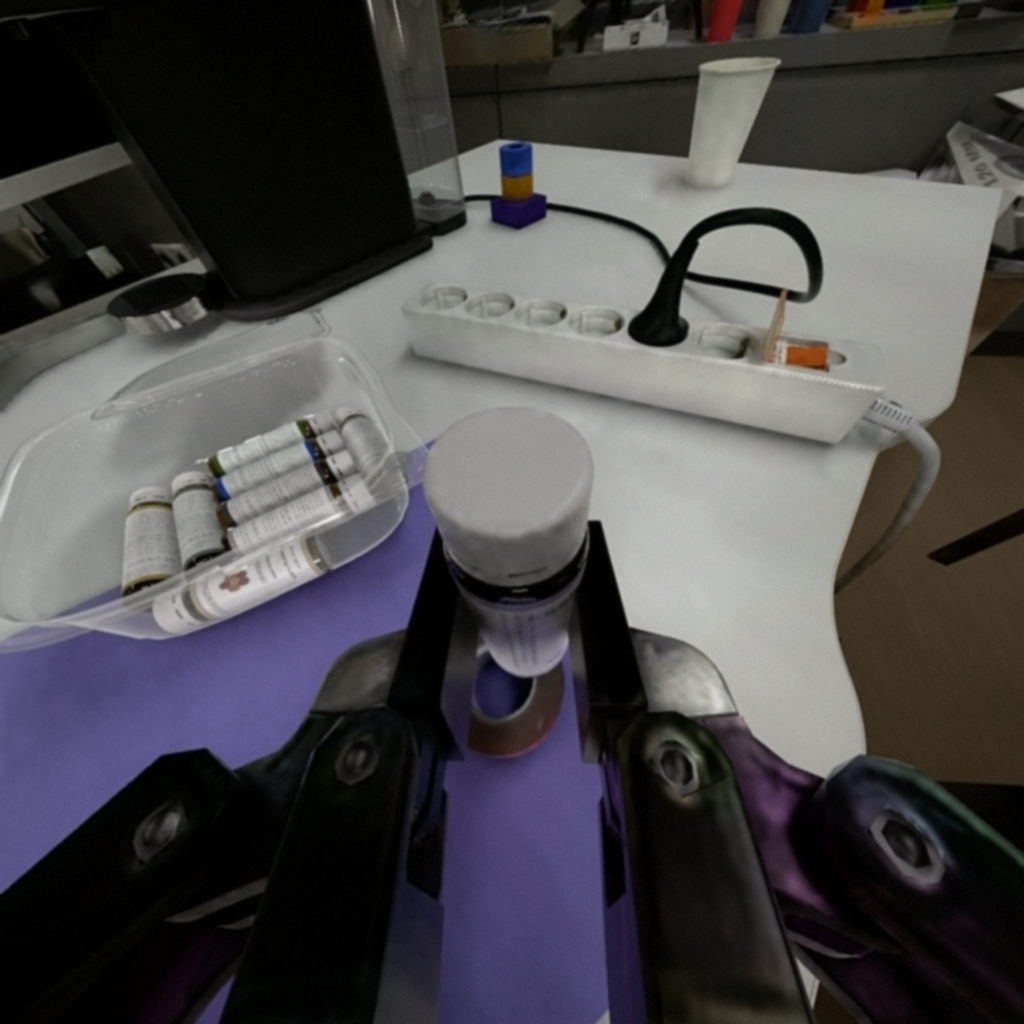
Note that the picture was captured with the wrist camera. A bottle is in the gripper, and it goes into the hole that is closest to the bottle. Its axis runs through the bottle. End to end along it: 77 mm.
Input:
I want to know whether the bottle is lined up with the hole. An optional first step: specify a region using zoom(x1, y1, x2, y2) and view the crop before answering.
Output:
zoom(280, 380, 690, 790)
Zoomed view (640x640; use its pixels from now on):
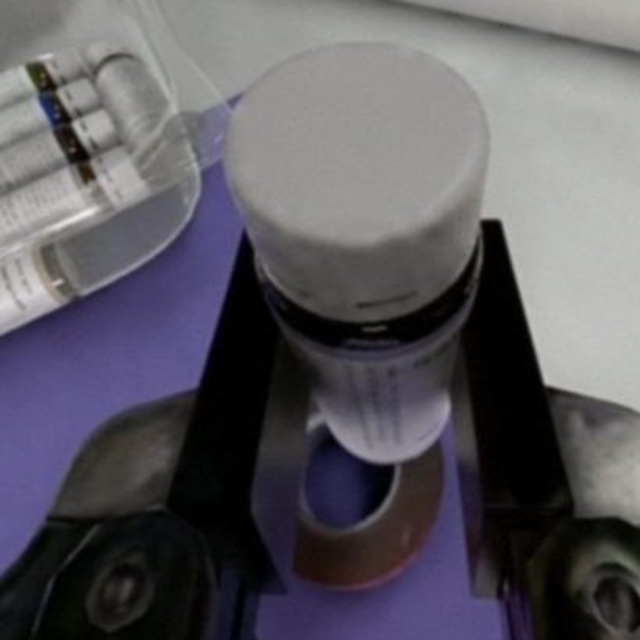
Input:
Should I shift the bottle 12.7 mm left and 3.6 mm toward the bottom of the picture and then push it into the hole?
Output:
Yes. It's already straight, so go ahead.
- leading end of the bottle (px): (386,400)
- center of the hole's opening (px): (342,465)
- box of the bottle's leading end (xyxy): [325, 341, 448, 466]
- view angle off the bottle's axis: 15°
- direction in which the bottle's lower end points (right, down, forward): [0.07, 0.56, 0.82]
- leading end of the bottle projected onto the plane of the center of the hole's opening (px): (392,449)
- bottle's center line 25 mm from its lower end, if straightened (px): (381,354)
